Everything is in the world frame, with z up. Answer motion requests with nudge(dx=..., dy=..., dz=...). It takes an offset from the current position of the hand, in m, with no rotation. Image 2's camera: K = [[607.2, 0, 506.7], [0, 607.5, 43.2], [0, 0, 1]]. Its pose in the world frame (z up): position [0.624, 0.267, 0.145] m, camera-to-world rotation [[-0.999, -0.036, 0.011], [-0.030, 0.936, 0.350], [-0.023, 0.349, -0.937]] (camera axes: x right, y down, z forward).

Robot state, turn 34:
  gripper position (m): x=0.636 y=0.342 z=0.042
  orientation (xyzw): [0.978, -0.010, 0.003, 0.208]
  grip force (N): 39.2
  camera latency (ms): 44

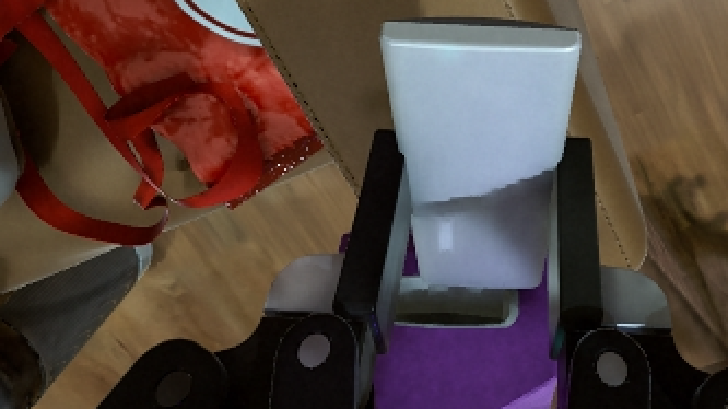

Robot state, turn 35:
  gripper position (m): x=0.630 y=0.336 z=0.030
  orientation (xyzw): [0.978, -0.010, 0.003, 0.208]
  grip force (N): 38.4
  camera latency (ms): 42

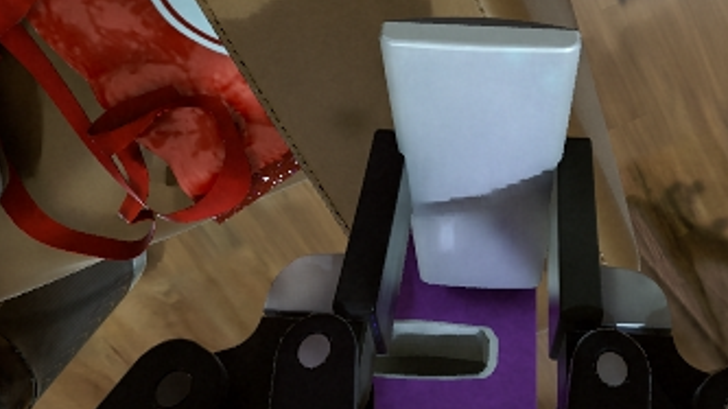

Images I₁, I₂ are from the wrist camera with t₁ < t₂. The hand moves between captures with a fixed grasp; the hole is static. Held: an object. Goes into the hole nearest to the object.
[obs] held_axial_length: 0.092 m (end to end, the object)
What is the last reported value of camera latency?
42 ms

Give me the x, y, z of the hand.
x=0.630 y=0.336 z=0.030
